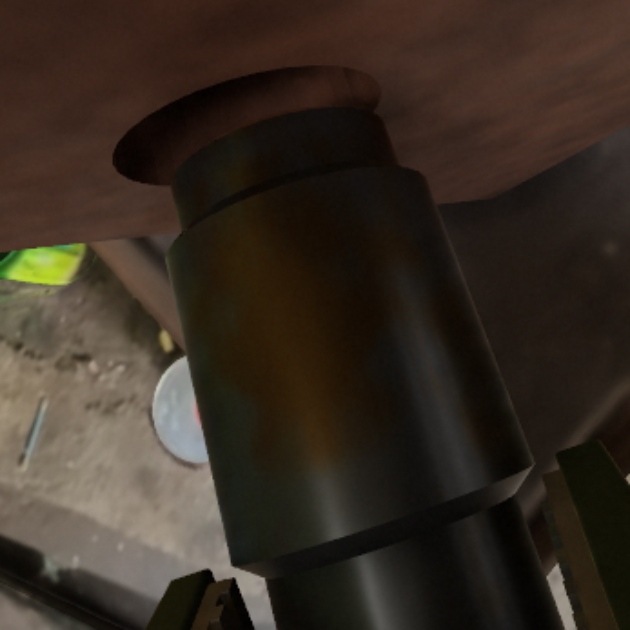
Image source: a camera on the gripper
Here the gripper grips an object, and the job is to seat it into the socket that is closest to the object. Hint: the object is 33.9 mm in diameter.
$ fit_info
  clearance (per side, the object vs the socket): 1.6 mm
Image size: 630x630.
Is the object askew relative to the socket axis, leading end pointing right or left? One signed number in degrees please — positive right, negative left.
0
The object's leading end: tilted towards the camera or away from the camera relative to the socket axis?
Away
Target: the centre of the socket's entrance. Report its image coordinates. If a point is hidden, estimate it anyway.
(250, 132)
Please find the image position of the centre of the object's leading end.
(276, 147)
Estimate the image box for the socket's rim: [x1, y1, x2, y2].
[112, 65, 380, 186]
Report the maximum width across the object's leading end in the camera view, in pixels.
207
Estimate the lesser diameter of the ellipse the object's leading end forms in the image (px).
76
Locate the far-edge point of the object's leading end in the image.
(284, 179)
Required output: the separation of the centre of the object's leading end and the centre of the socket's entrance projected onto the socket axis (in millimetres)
3.6
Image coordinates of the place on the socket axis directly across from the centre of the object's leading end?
(257, 156)
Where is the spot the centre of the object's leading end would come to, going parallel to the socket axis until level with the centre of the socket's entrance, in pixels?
(268, 122)
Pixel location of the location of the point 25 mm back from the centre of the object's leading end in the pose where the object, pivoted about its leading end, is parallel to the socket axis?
(331, 338)
